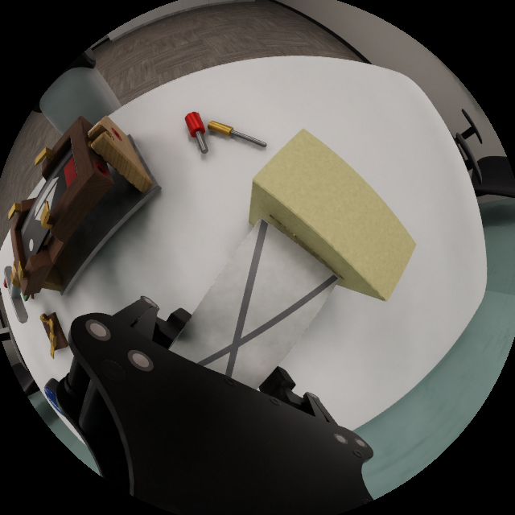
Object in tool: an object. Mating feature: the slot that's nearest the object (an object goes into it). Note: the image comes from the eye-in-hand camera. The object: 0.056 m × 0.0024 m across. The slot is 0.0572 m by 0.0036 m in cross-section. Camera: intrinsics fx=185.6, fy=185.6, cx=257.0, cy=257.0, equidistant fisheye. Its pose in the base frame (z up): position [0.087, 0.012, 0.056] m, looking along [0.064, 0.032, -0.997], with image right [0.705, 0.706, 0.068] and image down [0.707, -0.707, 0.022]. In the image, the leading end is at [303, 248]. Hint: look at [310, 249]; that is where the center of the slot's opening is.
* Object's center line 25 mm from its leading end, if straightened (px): [274, 285]

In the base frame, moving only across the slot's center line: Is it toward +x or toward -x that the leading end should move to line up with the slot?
+x

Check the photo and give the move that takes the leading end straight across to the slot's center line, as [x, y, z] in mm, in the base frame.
[3.2, 0.4, 0.8]
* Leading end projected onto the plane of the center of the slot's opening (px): [305, 245]

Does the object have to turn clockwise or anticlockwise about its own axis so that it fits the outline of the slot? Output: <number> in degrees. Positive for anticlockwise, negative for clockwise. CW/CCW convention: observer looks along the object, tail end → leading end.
1

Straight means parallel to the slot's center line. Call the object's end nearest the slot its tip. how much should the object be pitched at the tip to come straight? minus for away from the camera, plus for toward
+3°

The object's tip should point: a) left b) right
b

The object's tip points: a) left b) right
a
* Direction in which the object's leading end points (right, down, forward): [0.58, -0.81, 0.08]

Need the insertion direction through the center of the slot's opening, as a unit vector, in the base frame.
[-0.11, 0.99, 0.00]
